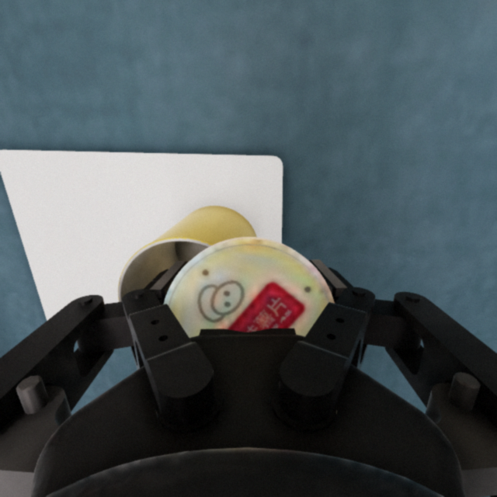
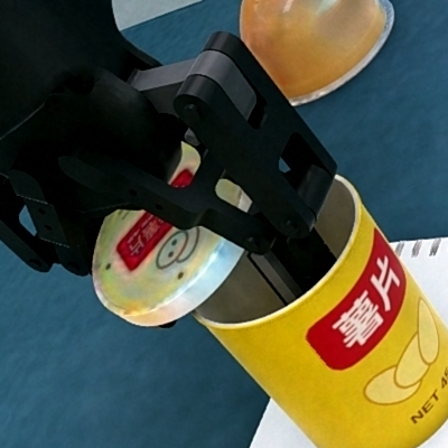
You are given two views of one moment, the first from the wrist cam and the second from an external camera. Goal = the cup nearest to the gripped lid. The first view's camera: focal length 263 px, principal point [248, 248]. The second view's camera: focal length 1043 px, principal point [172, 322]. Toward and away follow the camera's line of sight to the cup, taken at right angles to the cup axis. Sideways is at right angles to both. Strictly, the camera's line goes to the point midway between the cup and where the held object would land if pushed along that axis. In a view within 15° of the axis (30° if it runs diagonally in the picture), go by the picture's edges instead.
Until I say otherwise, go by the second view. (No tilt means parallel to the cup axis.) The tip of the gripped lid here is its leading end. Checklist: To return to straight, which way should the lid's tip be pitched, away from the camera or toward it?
The tip should be pitched 4° toward the camera.
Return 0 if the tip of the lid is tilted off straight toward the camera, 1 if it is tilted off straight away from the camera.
1
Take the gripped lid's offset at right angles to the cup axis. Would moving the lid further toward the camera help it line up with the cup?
Yes
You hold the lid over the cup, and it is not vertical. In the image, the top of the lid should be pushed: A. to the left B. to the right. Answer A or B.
B
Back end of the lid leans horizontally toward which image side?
Left
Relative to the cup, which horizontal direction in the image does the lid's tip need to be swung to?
Left
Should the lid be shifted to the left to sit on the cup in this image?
No
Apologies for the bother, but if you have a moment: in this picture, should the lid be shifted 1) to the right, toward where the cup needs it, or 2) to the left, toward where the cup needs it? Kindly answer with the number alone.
1
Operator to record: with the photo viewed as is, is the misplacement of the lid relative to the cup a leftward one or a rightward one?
Leftward
